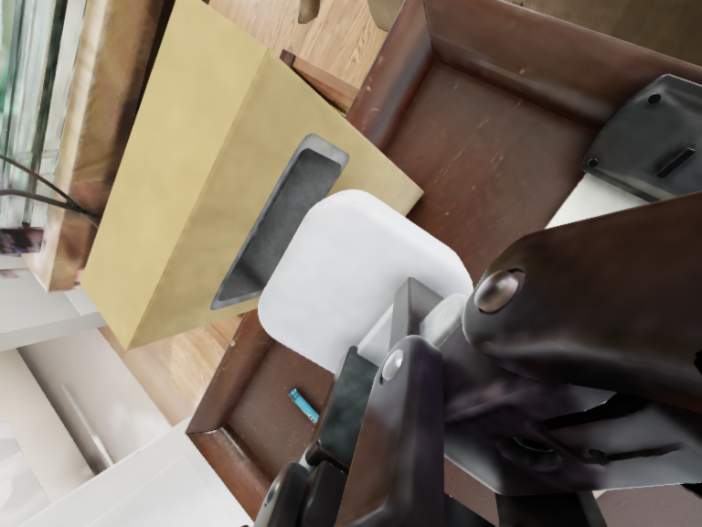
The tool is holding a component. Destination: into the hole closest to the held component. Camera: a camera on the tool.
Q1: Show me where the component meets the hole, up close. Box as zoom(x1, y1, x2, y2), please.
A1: zoom(150, 0, 500, 350)
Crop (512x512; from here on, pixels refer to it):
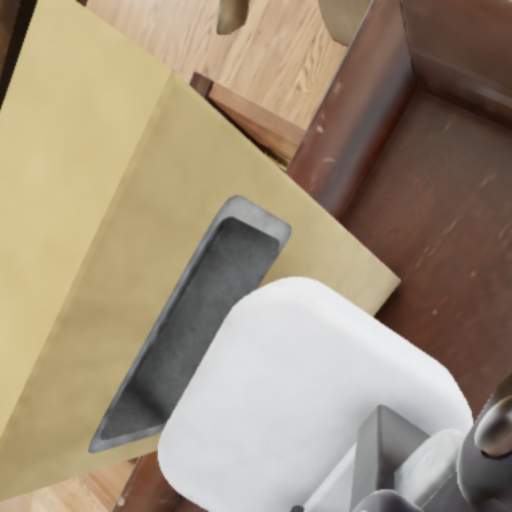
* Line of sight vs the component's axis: 81°
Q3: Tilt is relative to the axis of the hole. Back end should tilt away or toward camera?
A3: toward
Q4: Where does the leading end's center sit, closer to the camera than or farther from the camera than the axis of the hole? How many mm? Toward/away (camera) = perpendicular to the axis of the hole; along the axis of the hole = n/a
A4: Closer, 3.7 mm
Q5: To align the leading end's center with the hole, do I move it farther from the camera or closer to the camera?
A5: Farther
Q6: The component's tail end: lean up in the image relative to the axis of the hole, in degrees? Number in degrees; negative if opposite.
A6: +11
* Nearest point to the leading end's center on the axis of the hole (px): (213,366)
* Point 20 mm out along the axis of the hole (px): (241,393)
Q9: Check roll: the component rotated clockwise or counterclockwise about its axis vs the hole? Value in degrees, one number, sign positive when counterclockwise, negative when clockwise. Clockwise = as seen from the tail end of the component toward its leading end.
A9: +2
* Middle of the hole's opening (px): (187,341)
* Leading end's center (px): (206,364)
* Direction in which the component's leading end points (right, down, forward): [-0.83, -0.56, -0.05]
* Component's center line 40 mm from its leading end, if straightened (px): (330,484)
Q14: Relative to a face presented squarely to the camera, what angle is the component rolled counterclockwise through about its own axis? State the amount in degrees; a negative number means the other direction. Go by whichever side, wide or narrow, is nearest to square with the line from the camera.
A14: +26
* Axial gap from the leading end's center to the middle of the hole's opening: 9.9 mm
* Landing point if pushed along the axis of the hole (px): (180,338)
